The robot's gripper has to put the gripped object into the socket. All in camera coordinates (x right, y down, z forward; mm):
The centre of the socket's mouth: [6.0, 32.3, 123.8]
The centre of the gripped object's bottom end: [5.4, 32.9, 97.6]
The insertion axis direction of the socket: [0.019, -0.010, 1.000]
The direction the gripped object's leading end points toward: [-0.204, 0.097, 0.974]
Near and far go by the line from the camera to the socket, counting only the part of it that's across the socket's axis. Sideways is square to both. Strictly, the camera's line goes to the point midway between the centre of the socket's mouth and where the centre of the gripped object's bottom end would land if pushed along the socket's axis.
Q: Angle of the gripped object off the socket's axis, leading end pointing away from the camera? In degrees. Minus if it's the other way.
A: +5

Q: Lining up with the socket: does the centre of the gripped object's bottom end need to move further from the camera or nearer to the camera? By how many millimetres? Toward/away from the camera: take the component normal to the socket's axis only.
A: nearer, 0.3 mm

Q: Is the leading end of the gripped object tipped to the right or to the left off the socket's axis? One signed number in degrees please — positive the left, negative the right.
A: +13
